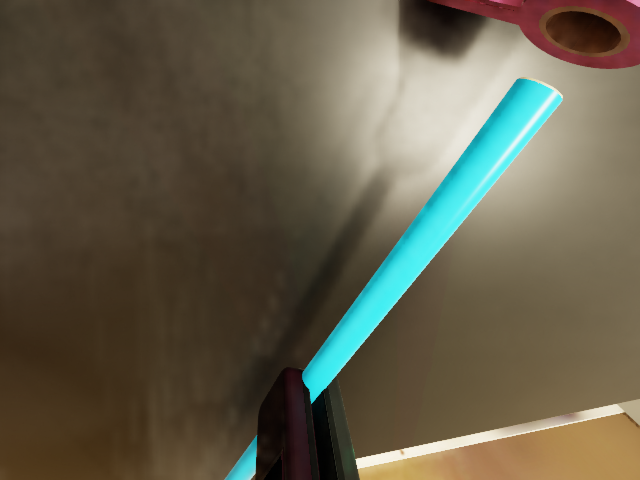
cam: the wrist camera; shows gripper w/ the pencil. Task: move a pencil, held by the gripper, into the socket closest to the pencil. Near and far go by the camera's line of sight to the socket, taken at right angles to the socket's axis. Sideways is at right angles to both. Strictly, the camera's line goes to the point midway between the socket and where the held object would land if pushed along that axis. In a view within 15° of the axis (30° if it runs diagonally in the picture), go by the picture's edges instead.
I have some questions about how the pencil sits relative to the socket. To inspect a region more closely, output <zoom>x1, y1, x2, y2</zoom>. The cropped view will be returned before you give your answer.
<zoom>280, 0, 640, 360</zoom>
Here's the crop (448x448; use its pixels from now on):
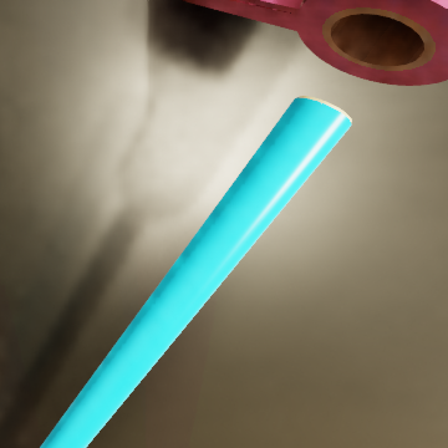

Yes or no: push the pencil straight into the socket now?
No. Swing the pencil's back end 4° toward the viewer, pivoting on its leading end. Move the pencil 1.9 mm away from the viewer. Then guide it straight in.
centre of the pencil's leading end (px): (323, 109)
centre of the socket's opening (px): (374, 41)
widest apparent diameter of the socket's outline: 96 px
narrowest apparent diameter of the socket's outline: 49 px
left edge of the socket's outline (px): (331, 26)
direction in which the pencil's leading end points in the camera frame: [0.45, -0.78, -0.43]
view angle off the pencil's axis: 76°
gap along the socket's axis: 8.6 mm
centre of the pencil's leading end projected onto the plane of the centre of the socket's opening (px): (380, 33)
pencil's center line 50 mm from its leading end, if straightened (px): (108, 398)
